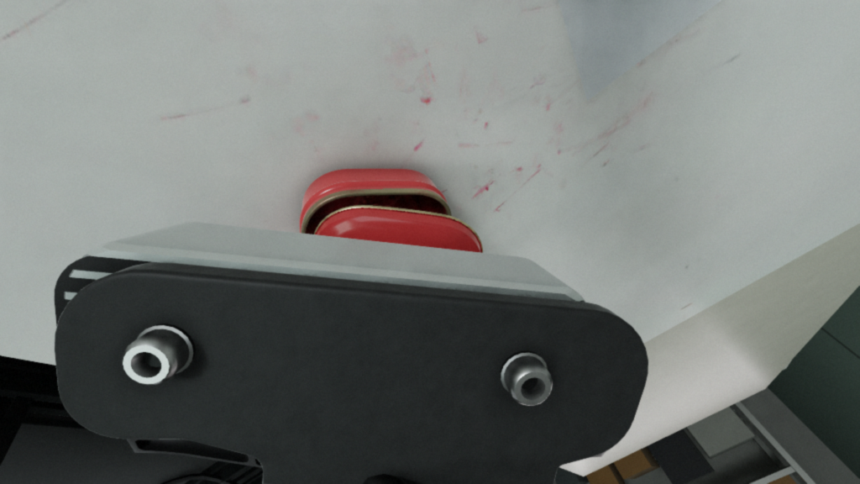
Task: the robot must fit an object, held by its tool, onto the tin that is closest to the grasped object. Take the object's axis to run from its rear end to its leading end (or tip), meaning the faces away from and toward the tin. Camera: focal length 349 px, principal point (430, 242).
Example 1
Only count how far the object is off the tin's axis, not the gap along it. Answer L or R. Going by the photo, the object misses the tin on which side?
R
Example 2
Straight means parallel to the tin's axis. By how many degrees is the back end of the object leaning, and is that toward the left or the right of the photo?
15°, toward the left.
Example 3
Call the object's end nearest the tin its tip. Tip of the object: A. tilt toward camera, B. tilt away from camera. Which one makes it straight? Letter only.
A
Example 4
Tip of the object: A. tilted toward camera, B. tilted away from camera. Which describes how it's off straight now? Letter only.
B
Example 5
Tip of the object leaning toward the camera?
No
